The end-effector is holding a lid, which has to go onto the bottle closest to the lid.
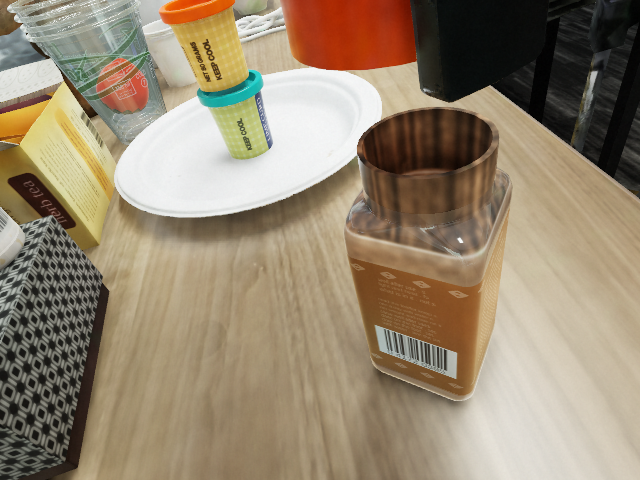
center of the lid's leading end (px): (390, 28)
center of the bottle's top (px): (424, 138)
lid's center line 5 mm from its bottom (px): (388, 3)
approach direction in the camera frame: [0.20, 0.72, 0.66]
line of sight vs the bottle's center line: 60 deg
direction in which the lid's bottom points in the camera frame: [0.20, 0.72, 0.66]
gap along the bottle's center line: 30 mm
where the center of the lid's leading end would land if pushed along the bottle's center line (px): (399, 149)

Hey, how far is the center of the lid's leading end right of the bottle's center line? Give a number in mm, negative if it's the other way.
-7

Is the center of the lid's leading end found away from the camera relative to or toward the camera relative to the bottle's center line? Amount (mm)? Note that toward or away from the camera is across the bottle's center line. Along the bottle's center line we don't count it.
toward, 4 mm

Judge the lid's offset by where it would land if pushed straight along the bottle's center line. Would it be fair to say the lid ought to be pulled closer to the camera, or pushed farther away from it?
pushed
